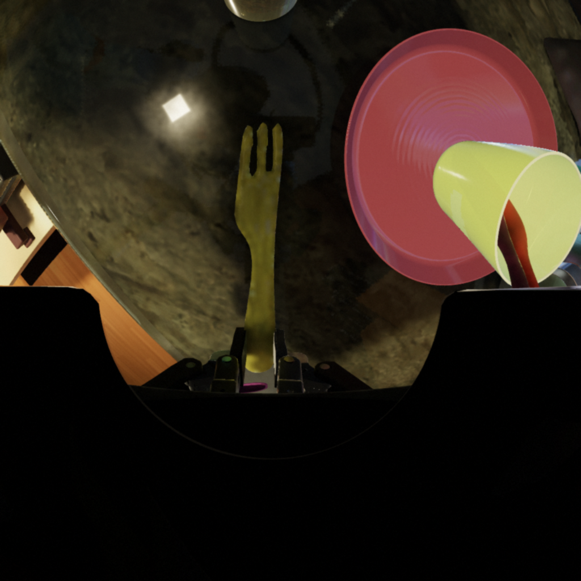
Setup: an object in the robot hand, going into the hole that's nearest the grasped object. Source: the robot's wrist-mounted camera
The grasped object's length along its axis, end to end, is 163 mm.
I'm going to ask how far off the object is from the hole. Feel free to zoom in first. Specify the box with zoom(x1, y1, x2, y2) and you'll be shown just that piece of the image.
zoom(170, 250, 340, 420)
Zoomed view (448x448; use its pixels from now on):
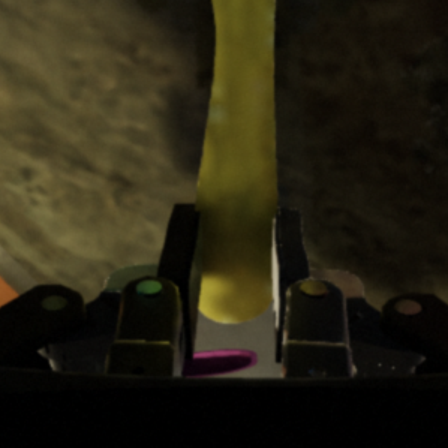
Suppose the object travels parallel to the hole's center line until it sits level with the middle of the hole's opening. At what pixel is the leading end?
[246, 380]
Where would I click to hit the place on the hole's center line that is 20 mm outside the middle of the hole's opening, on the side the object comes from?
[197, 324]
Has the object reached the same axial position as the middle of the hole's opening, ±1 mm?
no
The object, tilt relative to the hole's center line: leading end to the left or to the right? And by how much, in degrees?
left, 7 deg
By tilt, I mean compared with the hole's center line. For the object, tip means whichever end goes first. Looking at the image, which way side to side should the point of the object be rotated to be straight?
Right
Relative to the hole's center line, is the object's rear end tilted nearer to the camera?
no
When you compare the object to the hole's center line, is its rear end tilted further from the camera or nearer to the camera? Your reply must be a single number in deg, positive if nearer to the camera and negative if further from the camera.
-4
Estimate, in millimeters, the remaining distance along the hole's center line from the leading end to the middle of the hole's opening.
29.3 mm
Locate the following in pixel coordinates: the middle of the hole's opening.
[207, 363]
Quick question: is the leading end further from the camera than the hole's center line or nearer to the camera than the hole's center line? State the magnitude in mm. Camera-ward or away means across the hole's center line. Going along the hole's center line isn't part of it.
nearer, 9.6 mm
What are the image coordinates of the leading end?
[234, 321]
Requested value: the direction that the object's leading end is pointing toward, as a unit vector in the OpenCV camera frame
[-0.05, 0.87, 0.49]
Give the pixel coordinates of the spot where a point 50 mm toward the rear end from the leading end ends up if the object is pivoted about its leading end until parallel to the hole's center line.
[208, 186]
